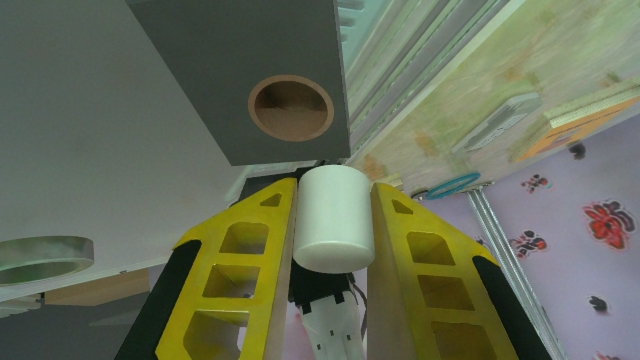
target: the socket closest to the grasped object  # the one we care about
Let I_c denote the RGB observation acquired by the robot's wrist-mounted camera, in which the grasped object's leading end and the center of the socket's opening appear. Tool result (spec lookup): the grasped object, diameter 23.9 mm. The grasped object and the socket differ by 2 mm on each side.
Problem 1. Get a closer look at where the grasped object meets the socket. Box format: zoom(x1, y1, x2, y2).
zoom(180, 10, 500, 330)
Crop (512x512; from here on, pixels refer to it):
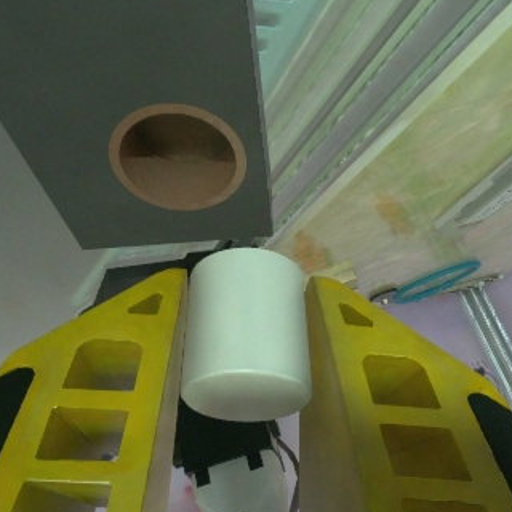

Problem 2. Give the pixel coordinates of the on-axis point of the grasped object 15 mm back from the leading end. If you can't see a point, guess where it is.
(246, 346)

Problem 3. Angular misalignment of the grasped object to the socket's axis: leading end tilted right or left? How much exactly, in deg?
1° left

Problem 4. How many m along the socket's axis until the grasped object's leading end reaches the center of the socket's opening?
0.0292 m

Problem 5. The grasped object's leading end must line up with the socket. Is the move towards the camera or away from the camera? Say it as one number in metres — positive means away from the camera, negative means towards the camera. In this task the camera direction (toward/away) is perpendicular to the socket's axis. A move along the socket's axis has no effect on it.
-0.0058

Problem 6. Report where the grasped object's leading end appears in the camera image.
(246, 283)

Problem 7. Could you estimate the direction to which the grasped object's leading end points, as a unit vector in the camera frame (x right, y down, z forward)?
[0.03, -0.81, 0.59]

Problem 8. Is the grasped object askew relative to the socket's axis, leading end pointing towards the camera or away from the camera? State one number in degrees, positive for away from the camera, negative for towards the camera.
1

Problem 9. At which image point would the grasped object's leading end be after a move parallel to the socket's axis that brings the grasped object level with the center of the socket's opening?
(247, 186)

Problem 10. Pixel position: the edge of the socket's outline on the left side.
(119, 158)
